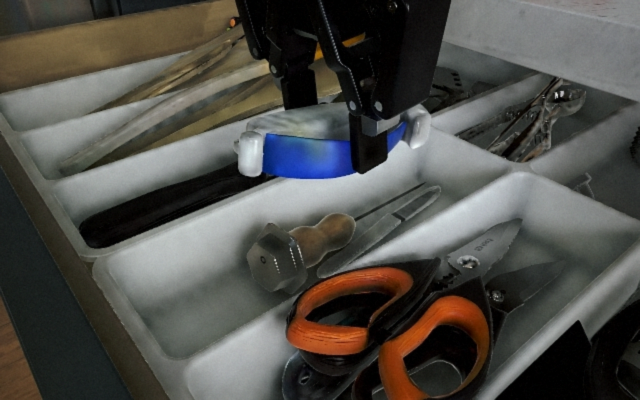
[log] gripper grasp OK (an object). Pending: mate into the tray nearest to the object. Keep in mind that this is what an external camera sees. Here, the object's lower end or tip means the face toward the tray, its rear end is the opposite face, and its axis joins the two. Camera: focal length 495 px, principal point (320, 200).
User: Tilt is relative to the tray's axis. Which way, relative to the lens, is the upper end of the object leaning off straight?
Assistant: Away from the lens

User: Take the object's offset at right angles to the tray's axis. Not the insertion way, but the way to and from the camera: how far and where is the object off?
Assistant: 10.5 mm too far from the camera

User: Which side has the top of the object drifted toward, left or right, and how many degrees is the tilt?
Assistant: Right, 5°

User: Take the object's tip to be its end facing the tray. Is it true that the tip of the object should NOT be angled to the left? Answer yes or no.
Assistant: yes

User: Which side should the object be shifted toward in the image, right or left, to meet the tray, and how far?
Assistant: Left, 1.5 mm

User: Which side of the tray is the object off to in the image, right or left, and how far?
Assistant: Right, 1.5 mm
